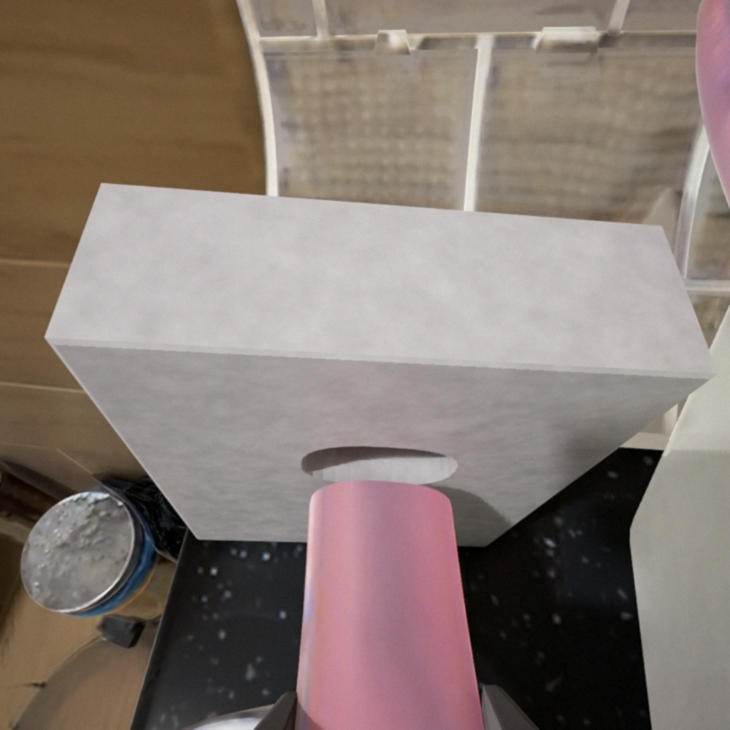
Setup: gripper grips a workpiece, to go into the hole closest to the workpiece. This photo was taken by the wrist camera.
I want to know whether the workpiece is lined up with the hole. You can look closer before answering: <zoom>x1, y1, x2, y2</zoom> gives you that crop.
<zoom>130, 360, 500, 730</zoom>
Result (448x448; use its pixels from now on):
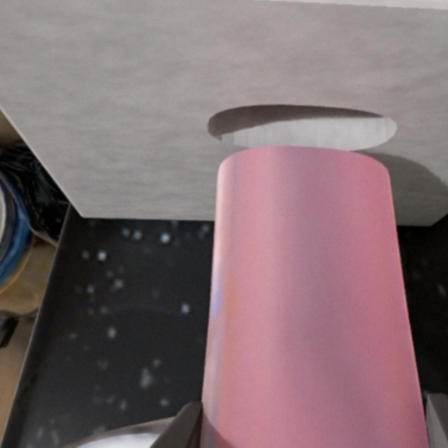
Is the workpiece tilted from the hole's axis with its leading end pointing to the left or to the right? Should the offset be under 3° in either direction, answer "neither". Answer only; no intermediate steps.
neither
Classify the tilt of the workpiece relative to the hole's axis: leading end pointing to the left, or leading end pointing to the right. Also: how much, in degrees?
Left, 1°
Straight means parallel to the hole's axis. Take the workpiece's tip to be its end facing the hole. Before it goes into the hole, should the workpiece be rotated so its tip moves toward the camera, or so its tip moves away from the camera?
It should be rotated so its tip moves toward the camera.
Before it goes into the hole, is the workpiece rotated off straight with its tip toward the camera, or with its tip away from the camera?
It's rotated with its tip away from the camera.
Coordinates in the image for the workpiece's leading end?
[303, 180]
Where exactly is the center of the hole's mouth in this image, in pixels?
[301, 130]
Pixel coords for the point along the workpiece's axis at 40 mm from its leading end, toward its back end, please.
[311, 402]
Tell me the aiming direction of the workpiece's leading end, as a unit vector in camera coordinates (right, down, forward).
[-0.01, -0.67, 0.74]
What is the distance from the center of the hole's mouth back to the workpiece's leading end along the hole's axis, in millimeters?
10.3 mm
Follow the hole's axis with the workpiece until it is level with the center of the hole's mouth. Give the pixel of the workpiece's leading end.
[302, 131]
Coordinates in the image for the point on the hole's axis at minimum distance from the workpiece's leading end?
[302, 179]
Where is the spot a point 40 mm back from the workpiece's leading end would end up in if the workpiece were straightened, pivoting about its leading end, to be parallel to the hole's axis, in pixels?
[305, 414]
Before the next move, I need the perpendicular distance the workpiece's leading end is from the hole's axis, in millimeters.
0.5 mm
